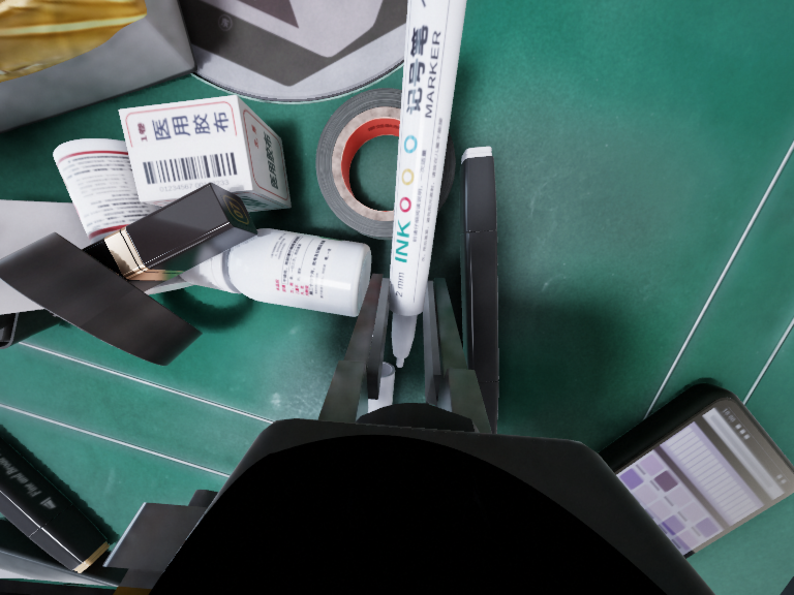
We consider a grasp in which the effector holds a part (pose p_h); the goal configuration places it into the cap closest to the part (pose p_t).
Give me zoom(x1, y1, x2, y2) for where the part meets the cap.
zoom(350, 300, 470, 420)
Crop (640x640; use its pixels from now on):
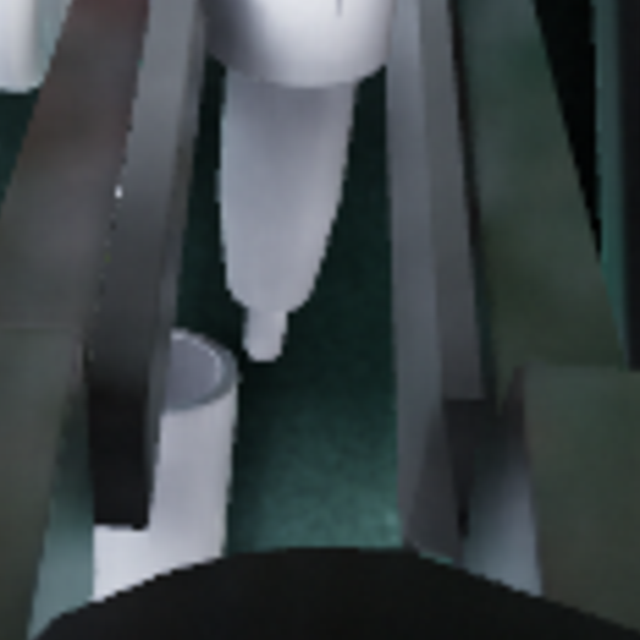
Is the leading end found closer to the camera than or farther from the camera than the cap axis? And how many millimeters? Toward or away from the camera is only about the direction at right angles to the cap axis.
Closer, 9.9 mm
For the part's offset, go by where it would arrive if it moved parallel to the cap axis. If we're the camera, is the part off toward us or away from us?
toward us
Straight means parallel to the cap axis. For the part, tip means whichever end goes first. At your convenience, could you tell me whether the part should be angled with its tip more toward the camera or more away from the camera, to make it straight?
Toward
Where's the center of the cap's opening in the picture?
(163, 367)
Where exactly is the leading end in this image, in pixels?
(262, 357)
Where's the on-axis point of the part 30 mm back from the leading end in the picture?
(292, 65)
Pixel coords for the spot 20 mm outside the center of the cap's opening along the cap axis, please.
(174, 183)
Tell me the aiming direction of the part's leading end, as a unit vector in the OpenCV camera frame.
[-0.07, 0.89, 0.45]
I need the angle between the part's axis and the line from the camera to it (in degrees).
48.0 deg
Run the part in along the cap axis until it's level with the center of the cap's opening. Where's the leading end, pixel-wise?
(255, 437)
